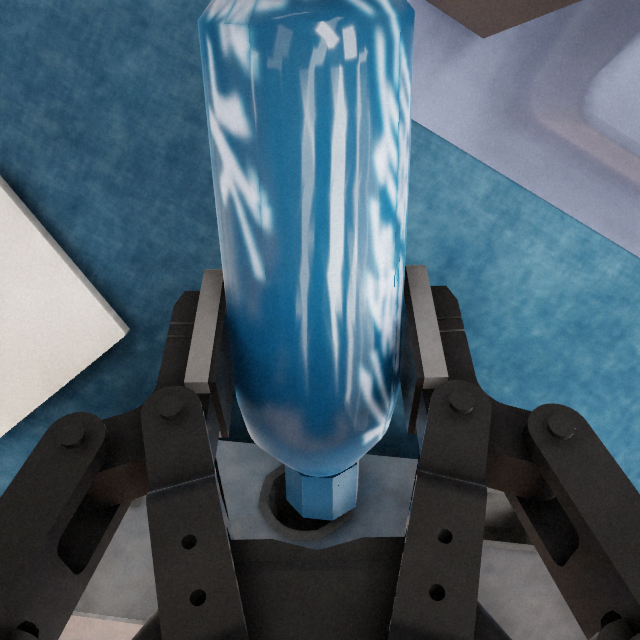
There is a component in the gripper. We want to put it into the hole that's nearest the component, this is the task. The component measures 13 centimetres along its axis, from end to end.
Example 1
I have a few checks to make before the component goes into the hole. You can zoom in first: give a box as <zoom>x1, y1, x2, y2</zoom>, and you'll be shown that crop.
<zoom>130, 230, 490, 590</zoom>
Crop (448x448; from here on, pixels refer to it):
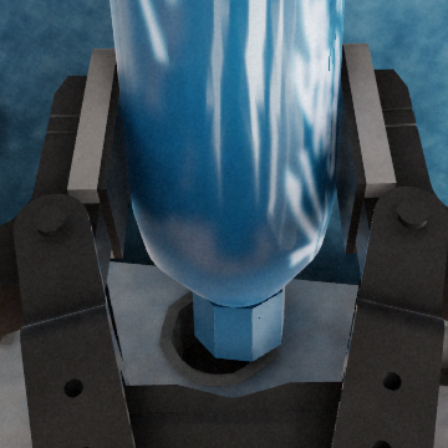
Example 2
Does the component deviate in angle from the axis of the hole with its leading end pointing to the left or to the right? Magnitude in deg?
0°
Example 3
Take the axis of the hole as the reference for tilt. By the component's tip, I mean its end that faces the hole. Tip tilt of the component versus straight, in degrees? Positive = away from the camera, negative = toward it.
-9°
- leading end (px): (239, 327)
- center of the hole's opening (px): (220, 331)
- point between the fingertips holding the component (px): (231, 93)
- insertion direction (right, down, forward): [0.02, 0.78, 0.62]
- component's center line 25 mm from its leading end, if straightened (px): (237, 257)
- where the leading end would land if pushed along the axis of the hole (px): (240, 331)
